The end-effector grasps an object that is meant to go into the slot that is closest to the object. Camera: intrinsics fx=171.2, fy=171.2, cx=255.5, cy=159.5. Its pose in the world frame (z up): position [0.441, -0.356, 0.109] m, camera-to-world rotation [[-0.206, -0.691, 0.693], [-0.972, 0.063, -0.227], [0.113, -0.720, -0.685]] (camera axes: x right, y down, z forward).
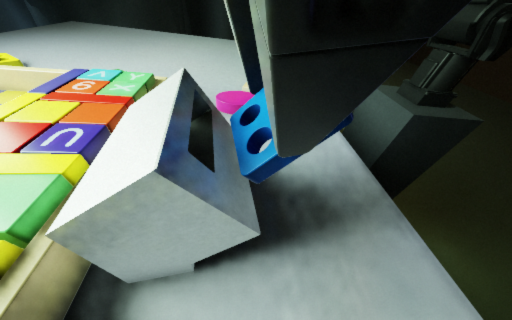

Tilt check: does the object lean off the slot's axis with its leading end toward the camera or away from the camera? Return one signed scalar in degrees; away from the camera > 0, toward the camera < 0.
+5.3
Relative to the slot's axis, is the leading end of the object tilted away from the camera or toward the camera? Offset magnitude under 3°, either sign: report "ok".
away
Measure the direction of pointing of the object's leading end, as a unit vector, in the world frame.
[0.00, 0.71, -0.70]
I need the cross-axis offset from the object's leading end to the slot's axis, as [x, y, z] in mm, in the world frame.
[4.8, 9.9, 14.4]
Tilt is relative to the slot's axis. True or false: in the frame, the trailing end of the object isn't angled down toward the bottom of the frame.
True
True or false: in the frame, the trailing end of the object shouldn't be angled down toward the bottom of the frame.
False
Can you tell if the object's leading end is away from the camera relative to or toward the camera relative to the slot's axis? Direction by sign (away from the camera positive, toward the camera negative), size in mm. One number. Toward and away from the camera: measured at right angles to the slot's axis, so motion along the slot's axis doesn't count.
+5
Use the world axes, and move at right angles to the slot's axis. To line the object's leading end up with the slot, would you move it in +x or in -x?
+x
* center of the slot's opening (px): [203, 123]
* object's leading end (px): [239, 147]
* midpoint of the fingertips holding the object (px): [275, 117]
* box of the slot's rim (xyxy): [187, 88, 214, 173]
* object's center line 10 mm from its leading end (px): [255, 134]
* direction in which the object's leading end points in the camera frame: [-0.77, 0.55, 0.32]
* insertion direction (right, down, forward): [-0.87, 0.46, 0.20]
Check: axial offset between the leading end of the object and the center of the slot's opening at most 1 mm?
no
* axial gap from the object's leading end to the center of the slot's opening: 8 mm
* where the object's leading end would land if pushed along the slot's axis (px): [226, 154]
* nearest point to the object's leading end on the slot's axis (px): [217, 115]
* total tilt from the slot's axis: 10.3°
